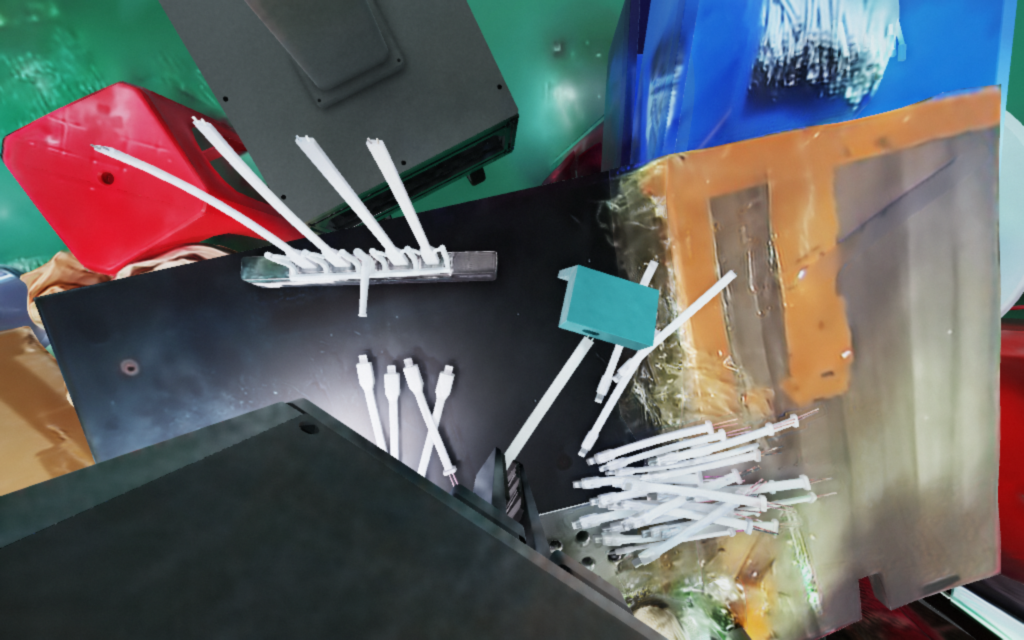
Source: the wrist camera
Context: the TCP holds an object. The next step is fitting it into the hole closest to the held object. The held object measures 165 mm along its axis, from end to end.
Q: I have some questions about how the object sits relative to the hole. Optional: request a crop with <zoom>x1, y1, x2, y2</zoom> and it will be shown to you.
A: <zoom>550, 310, 650, 410</zoom>
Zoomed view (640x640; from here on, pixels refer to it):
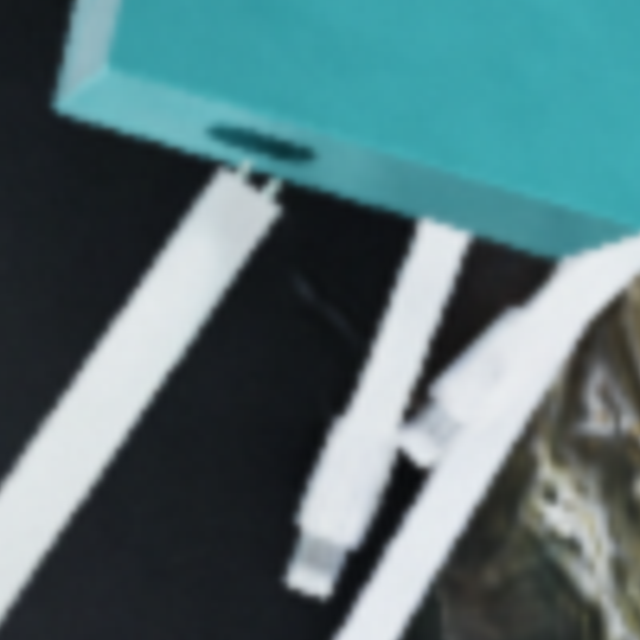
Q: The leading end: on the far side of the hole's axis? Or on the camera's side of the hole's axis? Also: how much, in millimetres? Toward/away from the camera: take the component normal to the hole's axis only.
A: camera's side, 4.6 mm
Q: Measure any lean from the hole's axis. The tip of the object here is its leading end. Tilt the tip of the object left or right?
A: Left
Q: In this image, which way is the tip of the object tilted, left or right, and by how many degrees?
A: Right, 22 degrees
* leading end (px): (262, 170)
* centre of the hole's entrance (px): (261, 144)
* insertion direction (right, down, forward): [0.24, -0.92, 0.30]
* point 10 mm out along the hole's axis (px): (243, 242)
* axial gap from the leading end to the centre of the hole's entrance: 4.0 mm
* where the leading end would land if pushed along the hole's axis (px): (269, 130)
